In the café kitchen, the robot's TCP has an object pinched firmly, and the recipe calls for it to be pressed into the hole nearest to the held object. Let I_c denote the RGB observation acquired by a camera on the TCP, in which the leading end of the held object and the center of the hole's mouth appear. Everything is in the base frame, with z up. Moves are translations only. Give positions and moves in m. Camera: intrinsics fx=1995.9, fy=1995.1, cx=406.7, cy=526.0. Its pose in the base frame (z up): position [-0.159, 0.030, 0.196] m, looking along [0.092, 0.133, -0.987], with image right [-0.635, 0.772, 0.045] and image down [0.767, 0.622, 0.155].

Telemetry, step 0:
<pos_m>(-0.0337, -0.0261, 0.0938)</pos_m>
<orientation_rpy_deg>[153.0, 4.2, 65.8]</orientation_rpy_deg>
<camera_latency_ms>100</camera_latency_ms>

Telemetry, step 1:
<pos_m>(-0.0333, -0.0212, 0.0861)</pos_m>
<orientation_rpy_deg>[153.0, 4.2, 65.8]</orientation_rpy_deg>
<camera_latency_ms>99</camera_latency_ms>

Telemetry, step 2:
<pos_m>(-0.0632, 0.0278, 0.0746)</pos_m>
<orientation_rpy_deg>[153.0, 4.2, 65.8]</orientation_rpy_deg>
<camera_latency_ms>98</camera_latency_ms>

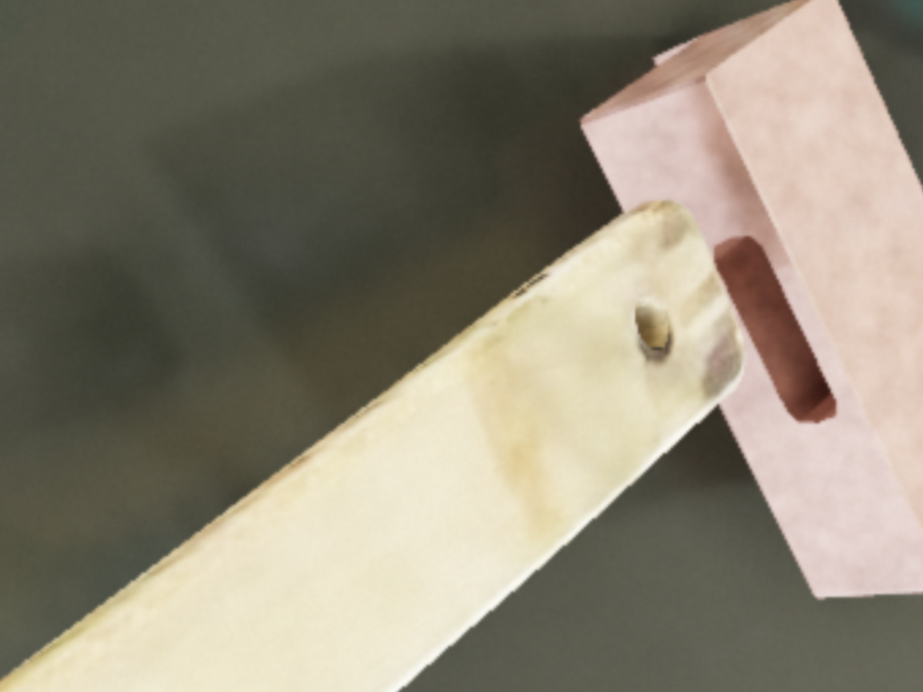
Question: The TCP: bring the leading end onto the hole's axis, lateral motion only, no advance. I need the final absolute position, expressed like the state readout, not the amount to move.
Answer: (-0.0578, 0.0377, 0.0715)
